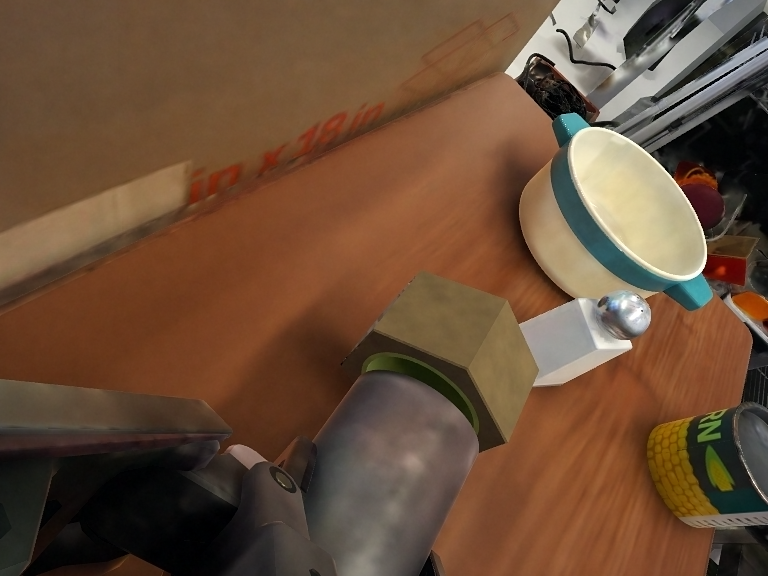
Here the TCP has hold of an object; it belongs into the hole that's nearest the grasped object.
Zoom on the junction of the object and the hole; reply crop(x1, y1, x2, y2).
crop(240, 126, 690, 576)
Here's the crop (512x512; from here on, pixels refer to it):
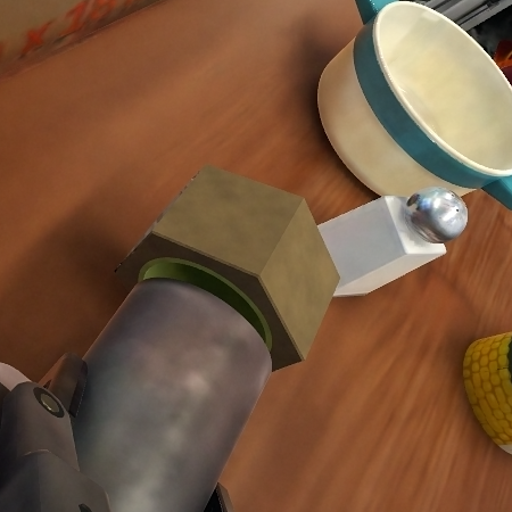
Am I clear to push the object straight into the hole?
Not yet. Move the object 2.4 mm left and 21.1 mm away from the camera. Then push it straight in.
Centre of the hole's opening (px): (201, 313)
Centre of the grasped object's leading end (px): (197, 334)
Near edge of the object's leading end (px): (220, 298)
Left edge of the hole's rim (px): (144, 275)
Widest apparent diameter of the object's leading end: 161 px
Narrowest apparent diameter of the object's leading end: 77 px
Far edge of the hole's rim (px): (184, 340)
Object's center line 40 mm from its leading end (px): (119, 463)
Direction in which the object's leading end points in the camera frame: [0.51, -0.59, 0.62]
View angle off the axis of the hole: 60 degrees
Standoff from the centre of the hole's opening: 18.4 mm
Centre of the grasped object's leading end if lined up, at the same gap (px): (174, 356)
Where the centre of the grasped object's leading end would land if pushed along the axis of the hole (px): (225, 288)
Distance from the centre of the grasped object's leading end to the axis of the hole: 21.2 mm
